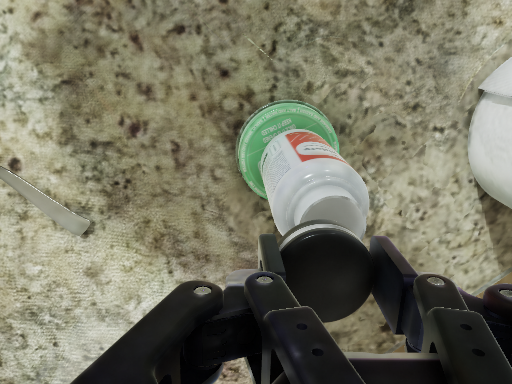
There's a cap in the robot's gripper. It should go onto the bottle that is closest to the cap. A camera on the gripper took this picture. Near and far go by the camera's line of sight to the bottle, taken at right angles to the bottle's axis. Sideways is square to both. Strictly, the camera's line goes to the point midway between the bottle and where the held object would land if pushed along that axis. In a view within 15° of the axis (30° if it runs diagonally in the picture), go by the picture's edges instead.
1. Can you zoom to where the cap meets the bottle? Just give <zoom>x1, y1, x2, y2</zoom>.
<zoom>210, 130, 400, 320</zoom>
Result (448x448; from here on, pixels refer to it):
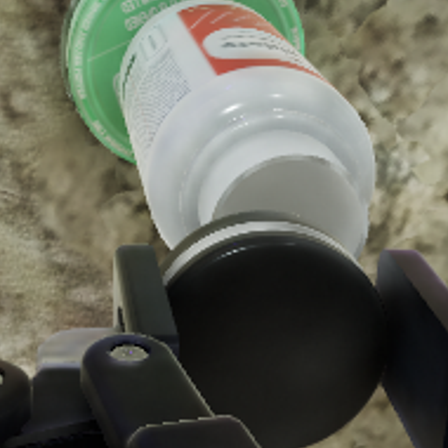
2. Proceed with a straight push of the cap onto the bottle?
Not yet. Tilt the cap's tail end 5 degrees away from the viewer, pivoting on its leading end. Shift the cap 13 mm to the right and 2 mm toward the viewer. Then guide it straight on.
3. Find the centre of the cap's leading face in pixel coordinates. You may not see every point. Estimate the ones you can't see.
(256, 314)
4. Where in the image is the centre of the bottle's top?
(289, 230)
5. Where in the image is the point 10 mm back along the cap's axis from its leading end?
(266, 340)
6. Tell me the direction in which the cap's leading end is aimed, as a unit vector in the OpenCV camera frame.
[-0.02, -0.28, 0.96]
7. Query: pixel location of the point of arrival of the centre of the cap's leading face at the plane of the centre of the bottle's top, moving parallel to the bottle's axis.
(234, 264)
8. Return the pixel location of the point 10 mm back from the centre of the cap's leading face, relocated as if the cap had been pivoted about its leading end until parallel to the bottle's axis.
(268, 344)
